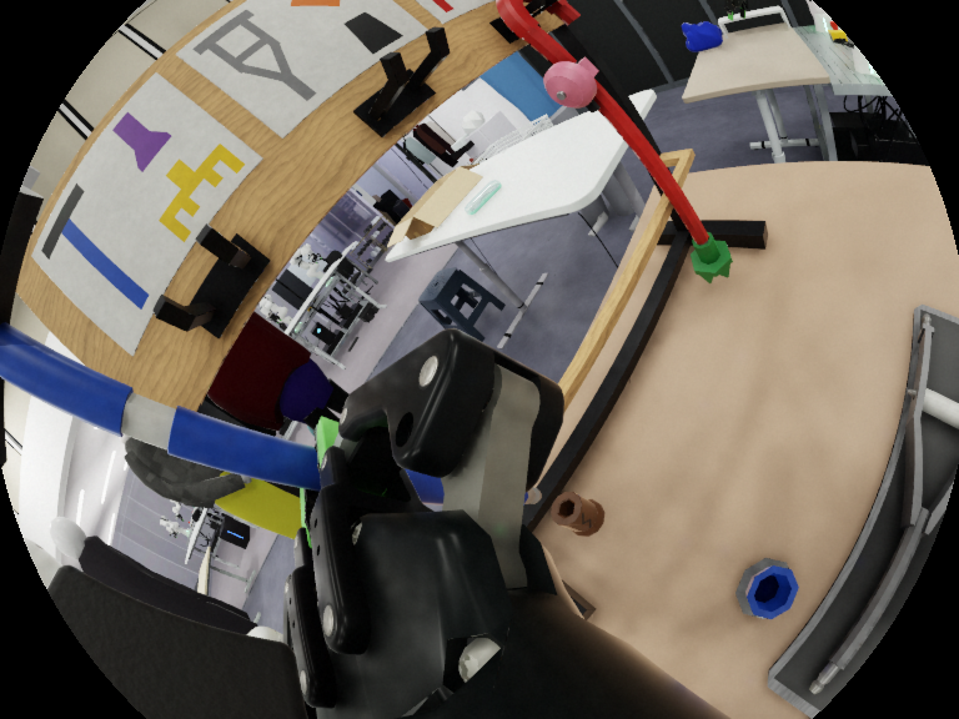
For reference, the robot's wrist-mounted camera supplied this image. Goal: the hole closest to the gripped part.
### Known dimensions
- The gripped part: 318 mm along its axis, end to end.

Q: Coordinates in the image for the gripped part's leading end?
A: (536, 495)
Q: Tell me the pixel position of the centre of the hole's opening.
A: (565, 507)
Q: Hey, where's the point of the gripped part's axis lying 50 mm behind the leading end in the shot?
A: (493, 493)
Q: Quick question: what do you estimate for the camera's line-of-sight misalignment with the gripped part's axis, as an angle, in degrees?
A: 32°
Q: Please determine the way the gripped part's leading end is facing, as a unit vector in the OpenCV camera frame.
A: [0.65, 0.34, 0.68]
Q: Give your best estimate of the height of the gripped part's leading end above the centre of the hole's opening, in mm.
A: 36.0 mm
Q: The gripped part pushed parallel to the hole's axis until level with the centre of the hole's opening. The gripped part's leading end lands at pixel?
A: (561, 506)
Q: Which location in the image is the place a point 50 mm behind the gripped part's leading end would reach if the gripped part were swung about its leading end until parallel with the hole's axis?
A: (493, 474)
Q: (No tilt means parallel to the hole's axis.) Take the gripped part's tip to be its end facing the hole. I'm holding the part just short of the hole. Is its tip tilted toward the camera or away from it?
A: Away from the camera.
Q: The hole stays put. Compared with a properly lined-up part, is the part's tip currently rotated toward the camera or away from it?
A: The tip is rotated 8° away from the camera.
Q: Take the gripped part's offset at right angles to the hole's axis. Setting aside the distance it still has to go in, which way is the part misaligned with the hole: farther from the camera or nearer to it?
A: Farther
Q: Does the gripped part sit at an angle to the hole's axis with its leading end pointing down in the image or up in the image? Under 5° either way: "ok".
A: Up
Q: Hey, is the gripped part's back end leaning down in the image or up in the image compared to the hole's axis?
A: Down
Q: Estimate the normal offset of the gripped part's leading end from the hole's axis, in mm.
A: 4.2 mm
